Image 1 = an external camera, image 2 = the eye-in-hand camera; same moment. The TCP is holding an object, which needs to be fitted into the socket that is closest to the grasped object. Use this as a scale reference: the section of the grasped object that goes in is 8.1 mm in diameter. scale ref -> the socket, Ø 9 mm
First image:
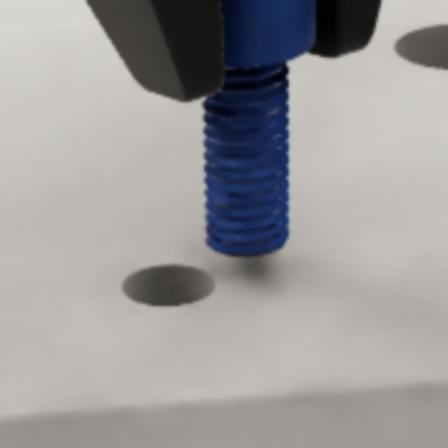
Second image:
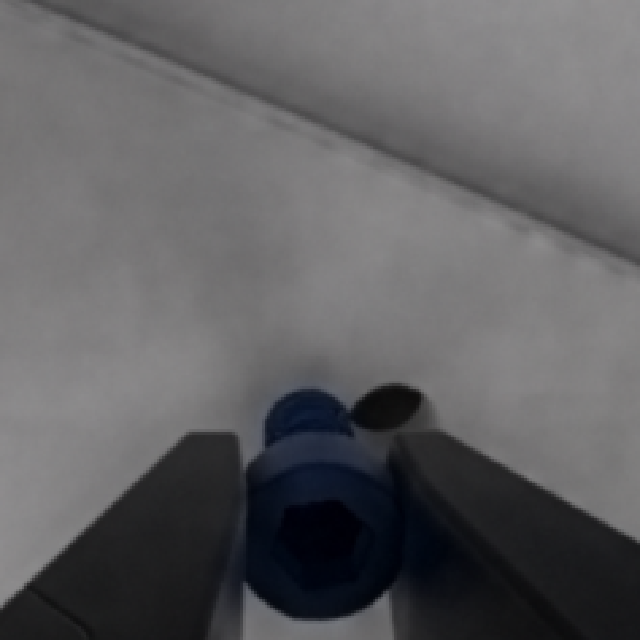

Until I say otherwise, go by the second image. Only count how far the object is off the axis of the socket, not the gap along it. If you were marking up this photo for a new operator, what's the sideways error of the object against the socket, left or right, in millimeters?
Left, 7.8 mm
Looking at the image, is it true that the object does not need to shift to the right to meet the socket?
No
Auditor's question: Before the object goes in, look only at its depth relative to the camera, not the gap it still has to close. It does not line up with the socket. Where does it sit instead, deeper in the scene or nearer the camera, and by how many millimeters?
Nearer the camera, 3.0 mm
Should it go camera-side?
No.
